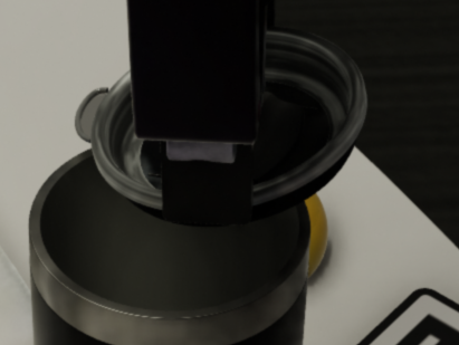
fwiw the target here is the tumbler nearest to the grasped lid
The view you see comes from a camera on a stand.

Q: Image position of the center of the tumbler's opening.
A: (169, 221)
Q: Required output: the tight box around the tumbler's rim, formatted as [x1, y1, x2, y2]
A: [40, 139, 298, 310]
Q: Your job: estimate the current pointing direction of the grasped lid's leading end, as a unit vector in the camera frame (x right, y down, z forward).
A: [0.25, 0.75, 0.62]
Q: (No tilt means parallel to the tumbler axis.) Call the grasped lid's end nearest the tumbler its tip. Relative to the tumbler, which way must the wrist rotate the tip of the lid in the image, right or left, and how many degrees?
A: Left, 13 degrees
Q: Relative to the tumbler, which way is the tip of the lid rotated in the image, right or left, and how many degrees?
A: Right, 13 degrees
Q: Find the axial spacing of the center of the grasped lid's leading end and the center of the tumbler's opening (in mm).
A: 7 mm
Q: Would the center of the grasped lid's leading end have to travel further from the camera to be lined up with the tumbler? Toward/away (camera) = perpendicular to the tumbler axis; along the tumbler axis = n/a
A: no
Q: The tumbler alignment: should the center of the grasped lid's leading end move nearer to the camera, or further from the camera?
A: nearer
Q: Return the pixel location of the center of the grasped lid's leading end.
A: (235, 146)
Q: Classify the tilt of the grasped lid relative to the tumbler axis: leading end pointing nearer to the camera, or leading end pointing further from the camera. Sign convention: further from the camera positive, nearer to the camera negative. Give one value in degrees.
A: -1
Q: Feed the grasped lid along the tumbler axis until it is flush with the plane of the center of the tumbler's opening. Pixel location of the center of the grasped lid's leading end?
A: (234, 167)
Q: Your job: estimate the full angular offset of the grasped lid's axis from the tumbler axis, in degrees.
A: 13°
